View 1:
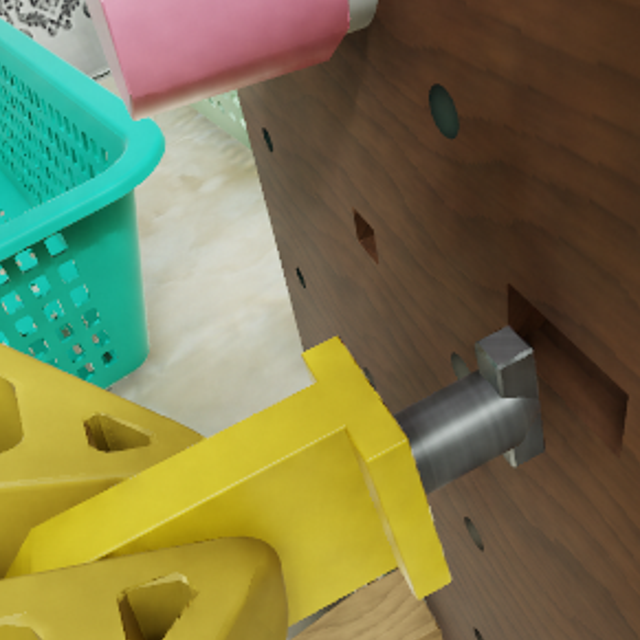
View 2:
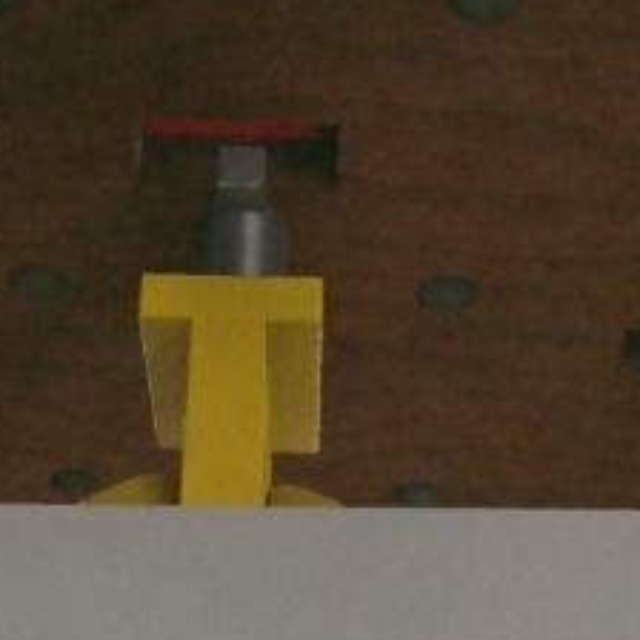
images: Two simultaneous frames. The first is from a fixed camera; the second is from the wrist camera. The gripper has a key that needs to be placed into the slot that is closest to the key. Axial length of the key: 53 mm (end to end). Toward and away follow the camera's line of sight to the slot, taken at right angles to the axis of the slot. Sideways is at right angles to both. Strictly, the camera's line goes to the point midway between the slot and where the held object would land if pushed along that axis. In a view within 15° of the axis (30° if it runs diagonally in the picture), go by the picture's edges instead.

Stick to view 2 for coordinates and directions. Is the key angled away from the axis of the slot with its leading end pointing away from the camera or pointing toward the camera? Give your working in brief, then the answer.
If it were straight, the key would be seen about 52° from end-on
It's seen about 57° from end-on
Its back end leans 57 - 52 = 5° away from the camera, so its leading end points toward the camera
So: toward
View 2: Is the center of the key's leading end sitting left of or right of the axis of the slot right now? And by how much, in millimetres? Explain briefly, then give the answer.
Leading end at (243, 196), slot at (236, 155)
Gap along the axis ≈ 4.3 mm
Pushed straight in, it lands at (245, 158)
Its miss has a component of 9.2 px right
Scale that way ≈ 11.31 px/mm
Offset = 9.2 / 11.31 = 0.8 mm
So: 0.8 mm right
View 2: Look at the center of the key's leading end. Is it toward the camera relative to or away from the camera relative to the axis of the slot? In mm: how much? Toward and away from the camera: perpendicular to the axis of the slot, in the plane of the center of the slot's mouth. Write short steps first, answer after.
View 2: leading end at (243, 196), slot at (236, 155)
View 1: leading end at (529, 390), slot at (561, 365)
Let g be the gap along the axis, d the offset away from view 2's camera, and s the offset to the right in view 2
s ≈ 0.8 mm
In view 2 it looks 3.5 mm out along the axis: 0.77 g + 0.64 d = 3.5
In view 1 it looks 0.9 mm across the axis (down is positive): 0.54 d + 0.84 s = 0.9
Solving: g = 4.2 mm, d = 0.4 mm
So: 0.4 mm away
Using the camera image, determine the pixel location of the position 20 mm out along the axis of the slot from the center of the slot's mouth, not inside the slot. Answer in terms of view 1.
(381, 446)
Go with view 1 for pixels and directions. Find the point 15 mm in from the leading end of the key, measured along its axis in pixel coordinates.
(395, 461)
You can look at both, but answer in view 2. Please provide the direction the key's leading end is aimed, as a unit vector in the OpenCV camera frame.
[0.06, -0.87, 0.48]
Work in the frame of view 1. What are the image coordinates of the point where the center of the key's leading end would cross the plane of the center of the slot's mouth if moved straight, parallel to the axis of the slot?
(566, 373)
